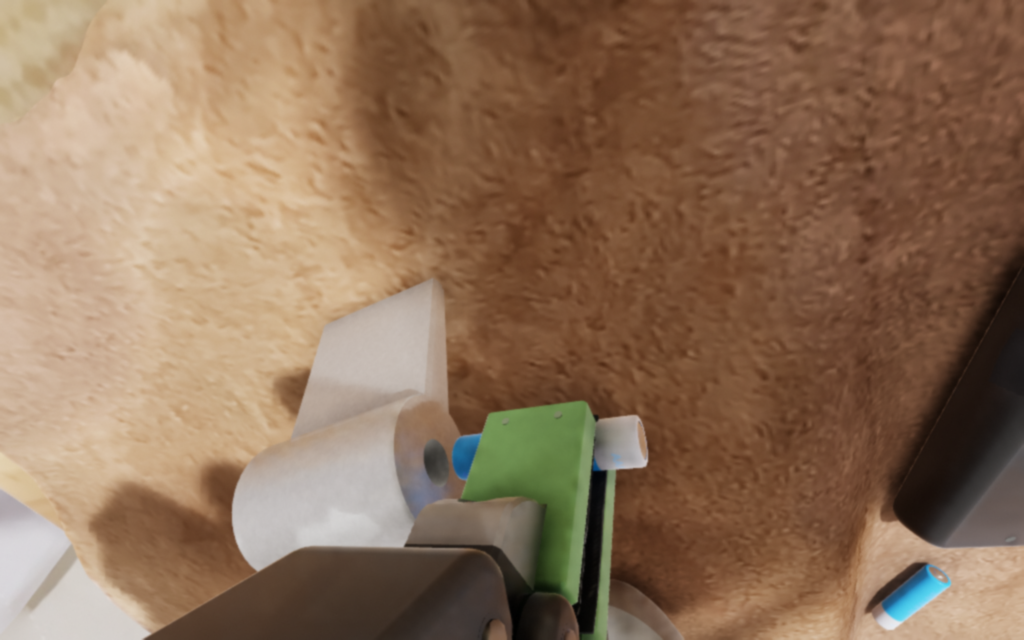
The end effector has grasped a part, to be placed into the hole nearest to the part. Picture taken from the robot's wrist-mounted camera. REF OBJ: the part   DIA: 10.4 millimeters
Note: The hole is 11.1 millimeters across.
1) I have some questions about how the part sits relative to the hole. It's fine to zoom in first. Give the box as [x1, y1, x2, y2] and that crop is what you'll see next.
[410, 410, 510, 510]
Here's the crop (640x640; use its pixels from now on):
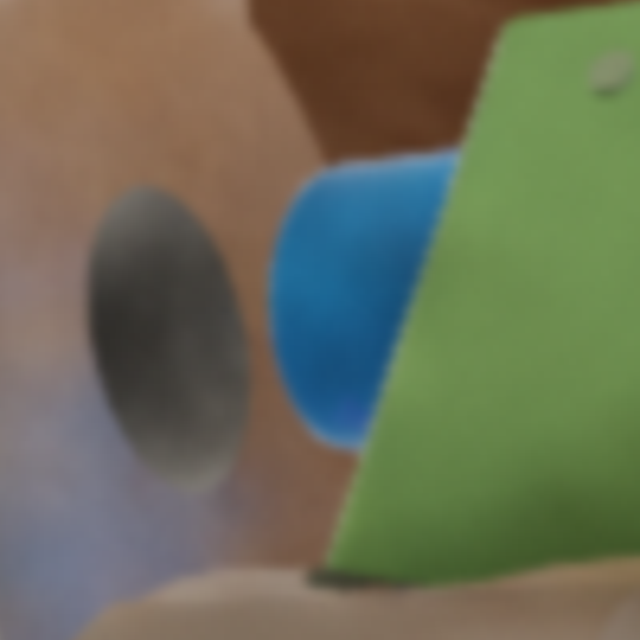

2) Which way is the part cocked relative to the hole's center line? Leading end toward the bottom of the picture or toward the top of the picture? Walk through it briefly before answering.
Leading end at [313, 309]
10 mm back along its center line: [544, 286]
If it were straight, that would be at [546, 238]
The difference has a component of 44.7 px toward the bottom of the picture
At about 28.04 px/mm, that's 44.7 / 28.04 = 1.6 mm
Its back end leans asin(1.6 / 10) = 9° that way, so its leading end points toward the top of the picture
=> up

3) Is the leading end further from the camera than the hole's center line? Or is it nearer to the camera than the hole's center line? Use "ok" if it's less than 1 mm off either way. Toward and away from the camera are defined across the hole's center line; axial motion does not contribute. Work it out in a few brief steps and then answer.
Leading end at [313, 309], hole at [172, 335]
Gap along the axis ≈ 3.7 mm
Pushed straight in, it lands at [231, 333]
Its miss has a component of 58.1 px further from the camera
Scale that way ≈ 13.32 px/mm
Offset = 58.1 / 13.32 = 4.4 mm
=> further

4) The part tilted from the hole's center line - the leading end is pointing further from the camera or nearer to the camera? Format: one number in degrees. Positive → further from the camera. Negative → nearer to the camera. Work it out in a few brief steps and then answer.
If it were straight, the part would be seen about 63° from end-on
It's seen about 57° from end-on
Its back end leans 63 - 57 = 6° nearer to the camera, so its leading end points further from the camera
=> 6
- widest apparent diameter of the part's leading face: 278 px
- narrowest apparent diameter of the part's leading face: 145 px
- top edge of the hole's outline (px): [136, 186]
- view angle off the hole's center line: 60 degrees
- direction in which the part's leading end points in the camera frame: [-0.89, 0.21, 0.40]
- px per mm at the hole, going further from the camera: 13.8
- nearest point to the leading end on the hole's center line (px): [256, 309]
